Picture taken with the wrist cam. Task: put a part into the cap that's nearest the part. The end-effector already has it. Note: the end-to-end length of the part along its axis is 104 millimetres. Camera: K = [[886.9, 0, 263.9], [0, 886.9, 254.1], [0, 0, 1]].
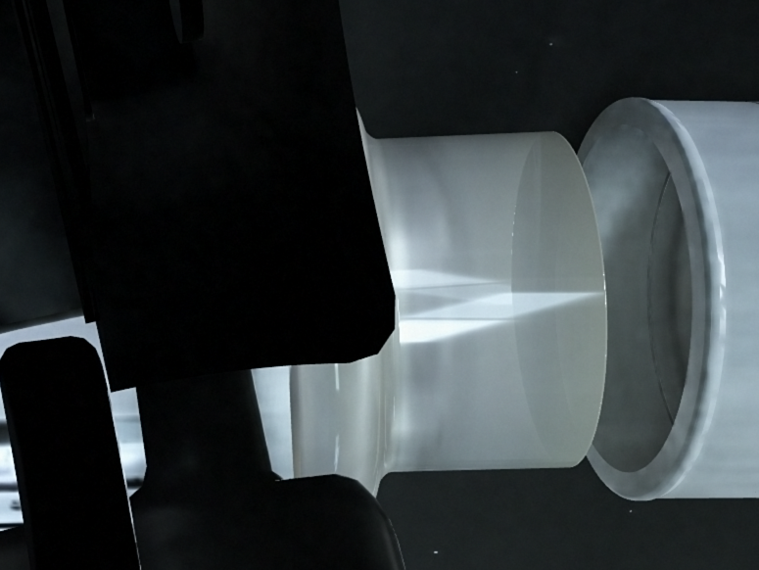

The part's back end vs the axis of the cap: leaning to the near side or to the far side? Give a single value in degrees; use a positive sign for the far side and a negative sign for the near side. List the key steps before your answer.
If it were straight, the part would be seen about 73° from end-on
It's seen about 75° from end-on
Its back end leans 75 - 73 = 2° to the far side, so its leading end points to the near side
Answer: 2

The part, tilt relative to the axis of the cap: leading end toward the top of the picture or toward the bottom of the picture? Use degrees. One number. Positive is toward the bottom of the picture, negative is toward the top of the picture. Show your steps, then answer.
Leading end at [551, 297]
10 mm back along its center line: [456, 301]
If it were straight, that would be at [456, 297]
The difference has a component of 3.9 px toward the bottom of the picture
At about 9.44 px/mm, that's 3.9 / 9.44 = 0.4 mm
Its back end leans asin(0.4 / 10) = 2° that way, so its leading end points toward the top of the picture
Answer: -2

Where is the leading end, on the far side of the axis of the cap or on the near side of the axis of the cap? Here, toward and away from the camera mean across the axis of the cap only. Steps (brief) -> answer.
Leading end at [551, 297], cap at [614, 296]
Gap along the axis ≈ 5.5 mm
Pushed straight in, it lands at [604, 298]
Its miss has a component of 10.2 px to the far side
Scale that way ≈ 3.54 px/mm
Offset = 10.2 / 3.54 = 2.9 mm
Answer: far side
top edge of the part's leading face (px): [543, 134]
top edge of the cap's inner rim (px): [612, 126]
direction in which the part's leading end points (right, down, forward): [1.00, -0.04, -0.05]
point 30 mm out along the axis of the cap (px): [321, 295]
